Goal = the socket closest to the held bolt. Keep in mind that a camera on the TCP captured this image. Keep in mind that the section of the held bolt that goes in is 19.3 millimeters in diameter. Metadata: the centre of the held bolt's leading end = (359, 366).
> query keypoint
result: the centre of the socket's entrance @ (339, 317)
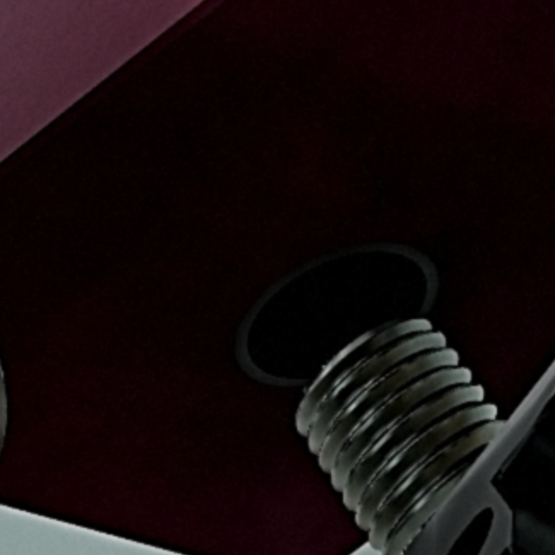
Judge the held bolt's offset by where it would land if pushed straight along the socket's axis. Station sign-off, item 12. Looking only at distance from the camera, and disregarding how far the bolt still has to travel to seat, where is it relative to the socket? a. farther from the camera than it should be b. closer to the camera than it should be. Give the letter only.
a
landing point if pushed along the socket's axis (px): (343, 329)
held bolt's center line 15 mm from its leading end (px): (433, 474)
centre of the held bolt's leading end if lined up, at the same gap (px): (355, 355)
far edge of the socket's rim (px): (359, 363)
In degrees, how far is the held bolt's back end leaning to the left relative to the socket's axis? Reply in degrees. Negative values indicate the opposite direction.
-10
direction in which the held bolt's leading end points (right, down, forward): [-0.59, -0.65, 0.48]
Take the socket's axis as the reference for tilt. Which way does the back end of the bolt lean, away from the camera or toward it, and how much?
Away from the camera, 11 degrees.
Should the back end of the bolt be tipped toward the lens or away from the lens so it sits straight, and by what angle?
Toward the lens, 11°
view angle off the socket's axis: 57 degrees
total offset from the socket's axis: 2.6 mm
